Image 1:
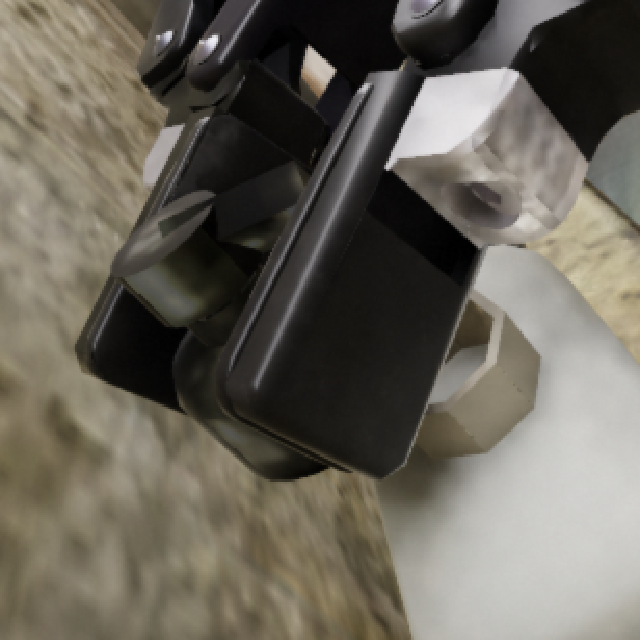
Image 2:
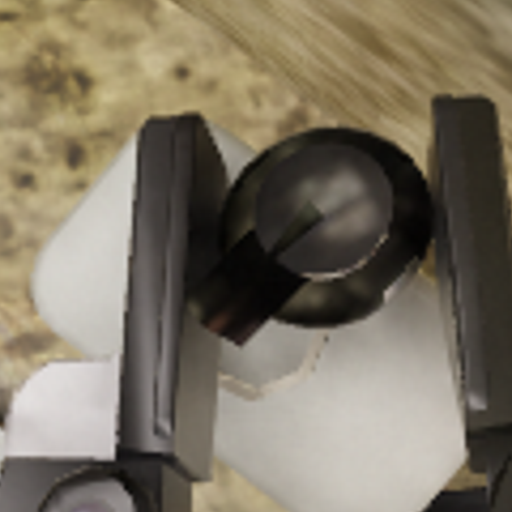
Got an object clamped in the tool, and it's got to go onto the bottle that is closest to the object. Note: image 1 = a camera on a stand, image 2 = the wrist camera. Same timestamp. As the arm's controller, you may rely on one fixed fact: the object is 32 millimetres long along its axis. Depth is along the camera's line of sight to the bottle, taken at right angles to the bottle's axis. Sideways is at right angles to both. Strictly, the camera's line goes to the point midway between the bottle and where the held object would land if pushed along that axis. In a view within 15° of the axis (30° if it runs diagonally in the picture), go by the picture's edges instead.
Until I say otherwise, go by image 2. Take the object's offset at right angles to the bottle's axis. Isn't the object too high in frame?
Yes
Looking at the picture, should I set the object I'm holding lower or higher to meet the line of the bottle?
lower
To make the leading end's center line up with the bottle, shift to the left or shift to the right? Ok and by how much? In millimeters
9.7 mm left
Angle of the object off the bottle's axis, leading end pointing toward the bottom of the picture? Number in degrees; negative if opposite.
-1
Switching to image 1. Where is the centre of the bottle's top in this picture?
(435, 351)
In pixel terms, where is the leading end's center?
(326, 400)
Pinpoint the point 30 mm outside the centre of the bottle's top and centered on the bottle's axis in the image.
(283, 181)
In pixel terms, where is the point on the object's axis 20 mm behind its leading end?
(222, 295)
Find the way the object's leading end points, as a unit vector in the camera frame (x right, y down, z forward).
[0.56, 0.71, 0.43]
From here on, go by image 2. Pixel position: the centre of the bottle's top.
(253, 323)
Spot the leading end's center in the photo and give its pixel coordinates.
(328, 235)
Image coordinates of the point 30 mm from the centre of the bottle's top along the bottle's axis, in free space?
(228, 312)
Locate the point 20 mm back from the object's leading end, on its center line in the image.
(324, 218)
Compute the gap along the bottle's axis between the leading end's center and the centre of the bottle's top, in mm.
3.0
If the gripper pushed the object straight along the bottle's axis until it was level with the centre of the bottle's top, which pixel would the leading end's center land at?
(328, 238)
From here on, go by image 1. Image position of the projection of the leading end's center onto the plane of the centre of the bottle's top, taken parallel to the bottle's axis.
(340, 414)
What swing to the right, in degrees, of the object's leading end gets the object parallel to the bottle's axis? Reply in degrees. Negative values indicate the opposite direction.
+1
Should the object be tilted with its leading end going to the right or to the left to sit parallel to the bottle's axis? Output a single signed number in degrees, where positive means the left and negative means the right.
-1
